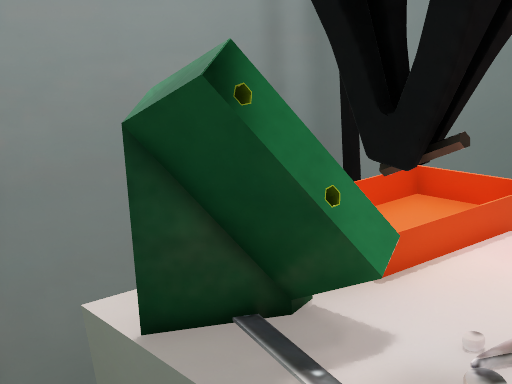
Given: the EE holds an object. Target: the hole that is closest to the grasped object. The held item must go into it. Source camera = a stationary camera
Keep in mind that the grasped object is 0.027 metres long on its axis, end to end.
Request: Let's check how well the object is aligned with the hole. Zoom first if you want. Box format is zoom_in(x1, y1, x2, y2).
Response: zoom_in(280, 80, 480, 280)
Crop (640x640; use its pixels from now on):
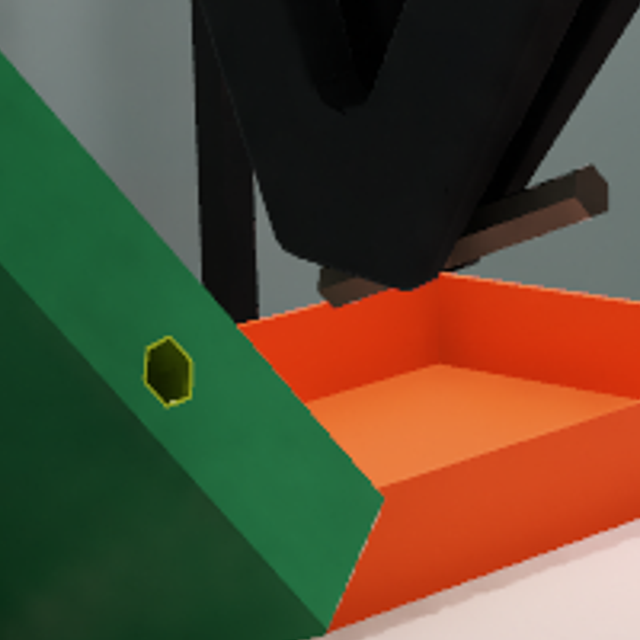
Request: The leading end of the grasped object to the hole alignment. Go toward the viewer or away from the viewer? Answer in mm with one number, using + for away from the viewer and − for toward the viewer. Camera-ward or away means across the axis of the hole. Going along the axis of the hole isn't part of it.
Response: +0.2
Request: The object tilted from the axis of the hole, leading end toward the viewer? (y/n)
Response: no
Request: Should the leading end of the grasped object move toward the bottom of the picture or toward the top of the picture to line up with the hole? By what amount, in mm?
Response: 2.3 mm down
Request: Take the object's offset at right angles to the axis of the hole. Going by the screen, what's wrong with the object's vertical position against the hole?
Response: It's high
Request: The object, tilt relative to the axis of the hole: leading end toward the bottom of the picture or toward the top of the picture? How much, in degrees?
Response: 0 degrees
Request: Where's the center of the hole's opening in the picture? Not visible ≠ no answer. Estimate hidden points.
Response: (169, 372)
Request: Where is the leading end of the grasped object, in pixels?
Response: (334, 285)
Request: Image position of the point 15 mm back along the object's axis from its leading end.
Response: (471, 236)
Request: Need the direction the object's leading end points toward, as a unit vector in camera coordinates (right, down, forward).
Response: [-0.62, 0.25, 0.74]
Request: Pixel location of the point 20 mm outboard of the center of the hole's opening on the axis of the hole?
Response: (335, 313)
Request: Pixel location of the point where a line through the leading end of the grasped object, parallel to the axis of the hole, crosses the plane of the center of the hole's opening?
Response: (159, 349)
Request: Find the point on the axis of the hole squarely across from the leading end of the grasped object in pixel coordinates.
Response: (344, 310)
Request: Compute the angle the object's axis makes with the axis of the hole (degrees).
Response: 2
